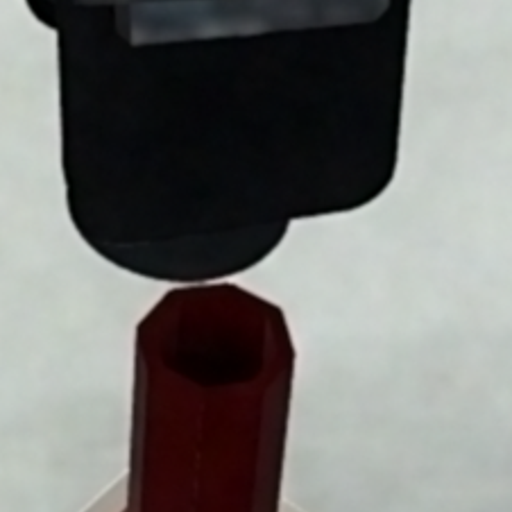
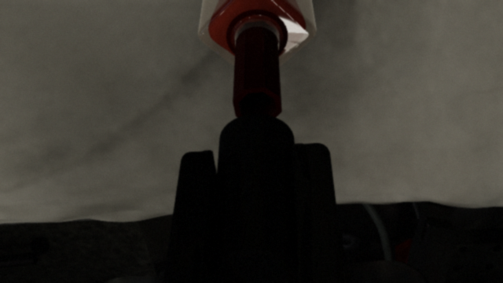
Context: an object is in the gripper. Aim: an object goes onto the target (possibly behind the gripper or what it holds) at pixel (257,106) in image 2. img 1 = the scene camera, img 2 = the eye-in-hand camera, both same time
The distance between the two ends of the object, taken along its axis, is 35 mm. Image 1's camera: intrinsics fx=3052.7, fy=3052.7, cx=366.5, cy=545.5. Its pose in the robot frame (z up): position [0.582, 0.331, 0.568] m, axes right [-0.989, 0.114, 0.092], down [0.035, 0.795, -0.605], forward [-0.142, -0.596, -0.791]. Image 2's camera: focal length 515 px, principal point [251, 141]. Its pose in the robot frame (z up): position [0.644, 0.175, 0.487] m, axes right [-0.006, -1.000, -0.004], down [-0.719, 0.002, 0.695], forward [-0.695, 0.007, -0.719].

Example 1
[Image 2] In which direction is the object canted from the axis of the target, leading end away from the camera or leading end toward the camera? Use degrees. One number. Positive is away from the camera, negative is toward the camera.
-1
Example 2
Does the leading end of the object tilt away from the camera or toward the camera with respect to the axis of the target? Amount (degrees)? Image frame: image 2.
toward, 1 degree
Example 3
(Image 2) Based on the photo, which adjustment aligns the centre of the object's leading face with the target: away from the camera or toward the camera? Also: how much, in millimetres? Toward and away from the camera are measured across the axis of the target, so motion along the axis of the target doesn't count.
away, 3.6 mm
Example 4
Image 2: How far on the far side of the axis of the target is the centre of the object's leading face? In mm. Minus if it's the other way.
-3.6
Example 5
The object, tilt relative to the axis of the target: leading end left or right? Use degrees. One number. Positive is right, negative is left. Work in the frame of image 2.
0
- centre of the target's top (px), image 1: [215, 340]
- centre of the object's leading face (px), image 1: [179, 201]
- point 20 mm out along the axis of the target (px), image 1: [230, 161]
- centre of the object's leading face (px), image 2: [256, 140]
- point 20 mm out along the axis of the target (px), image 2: [257, 164]
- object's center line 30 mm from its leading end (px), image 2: [257, 255]
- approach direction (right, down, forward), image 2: [0.00, -0.69, 0.72]
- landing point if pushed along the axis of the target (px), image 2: [256, 95]
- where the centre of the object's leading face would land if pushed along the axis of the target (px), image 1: [170, 343]
